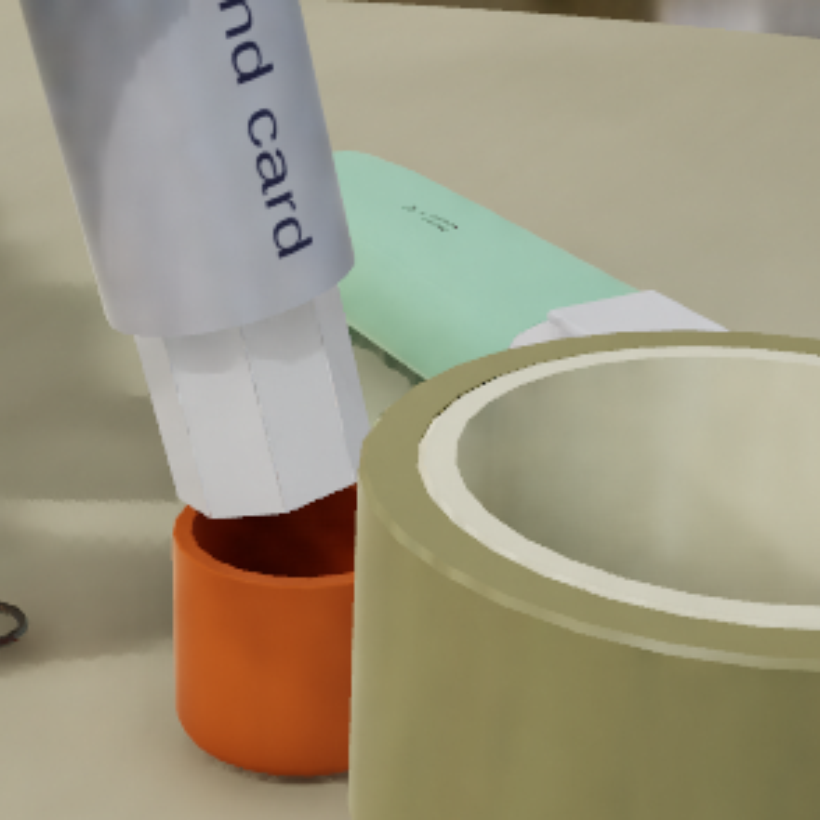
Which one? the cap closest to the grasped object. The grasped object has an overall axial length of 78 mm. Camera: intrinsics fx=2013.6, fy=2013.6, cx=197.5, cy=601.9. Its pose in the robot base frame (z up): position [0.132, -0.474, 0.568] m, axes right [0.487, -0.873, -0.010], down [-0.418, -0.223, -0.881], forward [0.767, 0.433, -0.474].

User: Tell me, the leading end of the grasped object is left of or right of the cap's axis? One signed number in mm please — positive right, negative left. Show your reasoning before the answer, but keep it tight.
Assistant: Bottom at [276, 473], cap at [298, 527]
Gap along the axis ≈ 5.0 mm
Pushed straight in, it lands at [275, 526]
Its miss has a component of 22.9 px left
Scale that way ≈ 11.78 px/mm
Offset = 22.9 / 11.78 = 1.9 mm
Final answer: -1.9
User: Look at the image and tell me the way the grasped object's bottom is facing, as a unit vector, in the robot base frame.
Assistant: [0.09, -0.21, -0.97]
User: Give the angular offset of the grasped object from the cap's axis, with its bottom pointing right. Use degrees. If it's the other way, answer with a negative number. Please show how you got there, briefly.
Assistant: Bottom at [276, 473]
30 mm back along its center line: [190, 125]
If it were straight, that would be at [279, 117]
The difference has a component of 89.5 px left
At about 12.96 px/mm, that's 89.5 / 12.96 = 6.9 mm
Its rear end leans asin(6.9 / 30) = 13° that way, so its bottom points right
Final answer: 13
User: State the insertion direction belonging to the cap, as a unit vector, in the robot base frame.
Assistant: [0.00, 0.00, -1.00]
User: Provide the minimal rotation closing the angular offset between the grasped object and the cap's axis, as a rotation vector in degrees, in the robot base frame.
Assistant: [12, 5, 0]
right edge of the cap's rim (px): [407, 528]
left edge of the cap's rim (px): [190, 526]
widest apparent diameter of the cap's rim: 216 px
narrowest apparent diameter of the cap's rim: 95 px
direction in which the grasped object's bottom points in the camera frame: [0.24, 0.87, 0.44]
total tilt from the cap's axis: 13°
